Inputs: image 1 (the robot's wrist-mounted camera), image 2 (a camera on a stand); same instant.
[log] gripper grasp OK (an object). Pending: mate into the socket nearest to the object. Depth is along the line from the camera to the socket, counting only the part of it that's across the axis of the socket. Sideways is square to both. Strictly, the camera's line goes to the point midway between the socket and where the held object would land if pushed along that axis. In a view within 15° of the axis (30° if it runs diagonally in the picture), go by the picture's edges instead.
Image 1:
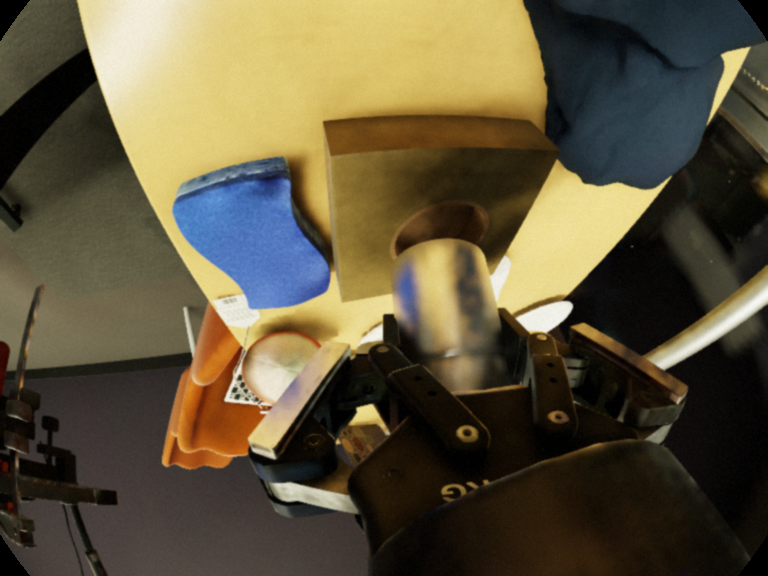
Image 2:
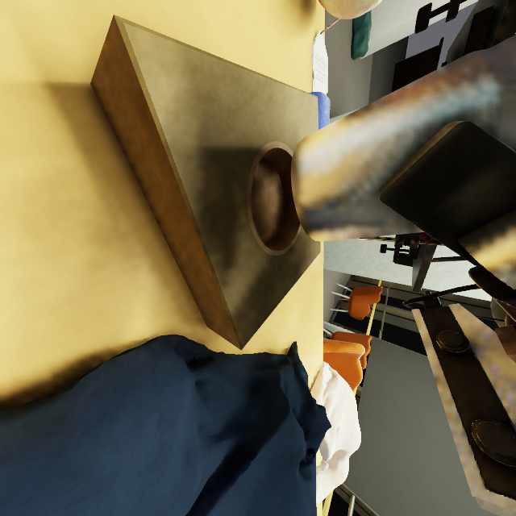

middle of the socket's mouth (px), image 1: (441, 238)
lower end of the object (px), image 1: (436, 259)
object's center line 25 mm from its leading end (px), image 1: (443, 301)
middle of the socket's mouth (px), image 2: (282, 203)
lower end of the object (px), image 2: (307, 195)
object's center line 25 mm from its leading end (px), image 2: (358, 181)
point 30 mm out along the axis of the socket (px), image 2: (337, 200)
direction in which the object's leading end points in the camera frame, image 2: [-0.82, 0.06, 0.58]
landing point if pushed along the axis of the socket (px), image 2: (287, 197)
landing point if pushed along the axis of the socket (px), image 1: (429, 242)
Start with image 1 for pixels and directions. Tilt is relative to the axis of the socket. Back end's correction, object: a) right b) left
a
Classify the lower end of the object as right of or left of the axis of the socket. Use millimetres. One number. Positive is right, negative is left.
-7.0
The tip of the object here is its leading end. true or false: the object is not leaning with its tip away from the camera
true
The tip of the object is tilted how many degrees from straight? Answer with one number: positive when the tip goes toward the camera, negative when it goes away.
+5°
